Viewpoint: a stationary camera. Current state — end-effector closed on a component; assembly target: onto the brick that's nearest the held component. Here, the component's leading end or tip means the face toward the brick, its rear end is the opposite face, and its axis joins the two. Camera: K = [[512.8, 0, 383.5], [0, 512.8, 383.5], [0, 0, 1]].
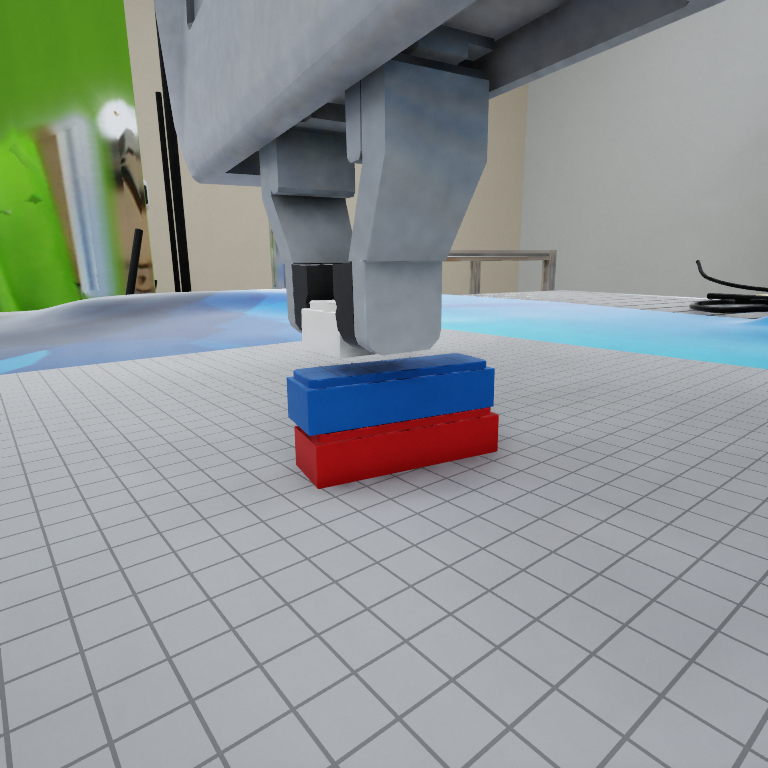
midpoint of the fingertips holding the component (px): [356, 345]
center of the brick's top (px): [393, 364]
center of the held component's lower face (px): [362, 349]
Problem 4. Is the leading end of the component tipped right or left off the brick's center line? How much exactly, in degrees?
left, 1°
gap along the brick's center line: 3 mm
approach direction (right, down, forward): [0.01, 0.97, 0.23]
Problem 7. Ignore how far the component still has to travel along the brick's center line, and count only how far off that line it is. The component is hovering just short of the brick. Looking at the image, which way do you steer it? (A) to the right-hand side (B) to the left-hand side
A
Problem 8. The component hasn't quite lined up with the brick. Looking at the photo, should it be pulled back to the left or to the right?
It should be pulled back to the right.
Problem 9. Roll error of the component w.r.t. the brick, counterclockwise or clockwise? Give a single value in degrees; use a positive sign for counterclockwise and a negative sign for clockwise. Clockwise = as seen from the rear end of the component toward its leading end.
13
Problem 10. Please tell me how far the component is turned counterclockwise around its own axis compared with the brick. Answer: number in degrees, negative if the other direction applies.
13
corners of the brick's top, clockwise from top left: [290, 368], [457, 351], [490, 360], [309, 380]
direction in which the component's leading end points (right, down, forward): [-0.01, 0.98, 0.21]
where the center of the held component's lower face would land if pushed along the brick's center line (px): [362, 362]
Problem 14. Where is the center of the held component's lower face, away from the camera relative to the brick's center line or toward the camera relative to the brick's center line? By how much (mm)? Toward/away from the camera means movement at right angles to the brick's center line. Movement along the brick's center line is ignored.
away, 3 mm
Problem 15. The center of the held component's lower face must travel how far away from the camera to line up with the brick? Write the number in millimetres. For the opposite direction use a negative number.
-3
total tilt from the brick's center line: 1°
